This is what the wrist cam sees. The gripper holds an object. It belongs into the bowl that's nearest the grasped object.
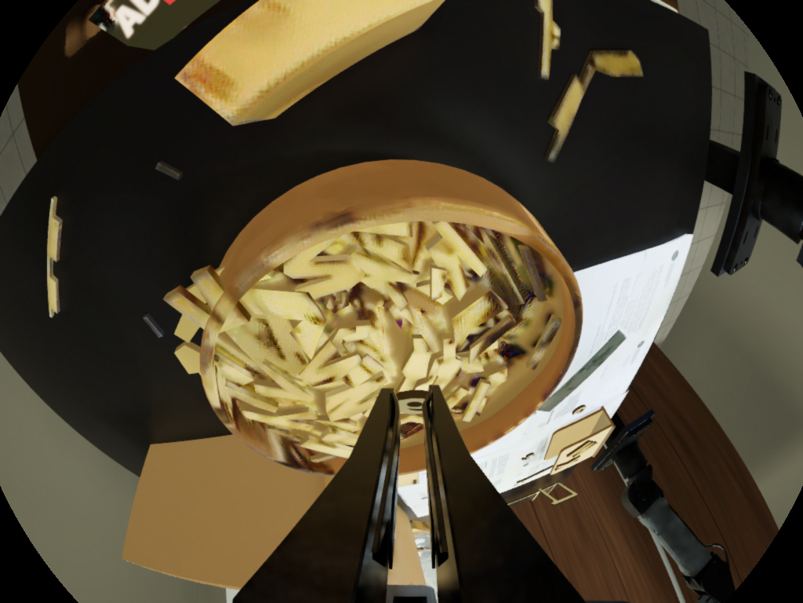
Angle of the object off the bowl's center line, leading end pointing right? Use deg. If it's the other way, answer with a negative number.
14

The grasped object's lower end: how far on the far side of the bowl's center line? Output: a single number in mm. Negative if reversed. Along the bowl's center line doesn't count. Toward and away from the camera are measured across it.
-12

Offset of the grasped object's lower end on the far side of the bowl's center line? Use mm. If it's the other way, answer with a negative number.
-12

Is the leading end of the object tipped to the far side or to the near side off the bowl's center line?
Near side

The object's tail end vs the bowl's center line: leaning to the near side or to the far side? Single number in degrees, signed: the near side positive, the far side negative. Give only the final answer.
-13

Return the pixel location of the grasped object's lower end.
[413, 398]

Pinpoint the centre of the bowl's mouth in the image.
[408, 404]

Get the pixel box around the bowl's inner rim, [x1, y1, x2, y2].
[211, 222, 574, 476]

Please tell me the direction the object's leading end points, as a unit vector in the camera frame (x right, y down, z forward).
[0.02, -0.78, 0.63]

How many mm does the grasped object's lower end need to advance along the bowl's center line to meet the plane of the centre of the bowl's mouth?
6 mm

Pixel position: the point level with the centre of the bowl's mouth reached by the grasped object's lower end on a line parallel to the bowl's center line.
[410, 386]
